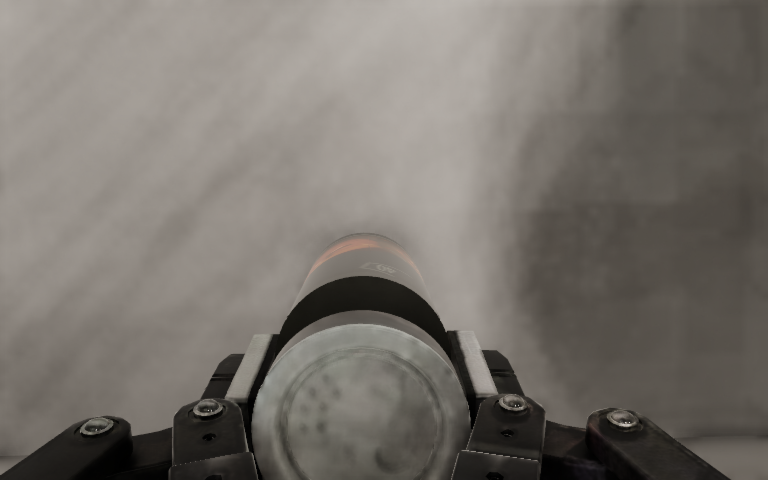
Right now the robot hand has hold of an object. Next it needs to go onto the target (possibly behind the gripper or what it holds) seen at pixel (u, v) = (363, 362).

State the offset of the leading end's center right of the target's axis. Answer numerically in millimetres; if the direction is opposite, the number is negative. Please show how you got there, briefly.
Leading end at (362, 407), target at (363, 362)
Gap along the axis ≈ 18.5 mm
Pushed straight on, it lands at (363, 376)
Its miss has a component of 0.7 px right
Scale that way ≈ 4.38 px/mm
Offset = 0.7 / 4.38 = 0.2 mm
So: +0.2
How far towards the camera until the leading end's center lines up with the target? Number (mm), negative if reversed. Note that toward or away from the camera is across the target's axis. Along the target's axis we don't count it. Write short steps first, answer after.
Leading end at (362, 407), target at (363, 362)
Gap along the axis ≈ 18.5 mm
Pushed straight on, it lands at (363, 376)
Its miss has a component of 14.5 px away from the camera
Scale that way ≈ 4.22 px/mm
Offset = 14.5 / 4.22 = 3.4 mm
So: +3.4
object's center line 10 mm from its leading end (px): (361, 427)
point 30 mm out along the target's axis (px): (361, 414)
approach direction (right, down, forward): [-0.02, -0.14, 0.99]
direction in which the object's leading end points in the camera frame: [-0.01, -0.12, 0.99]
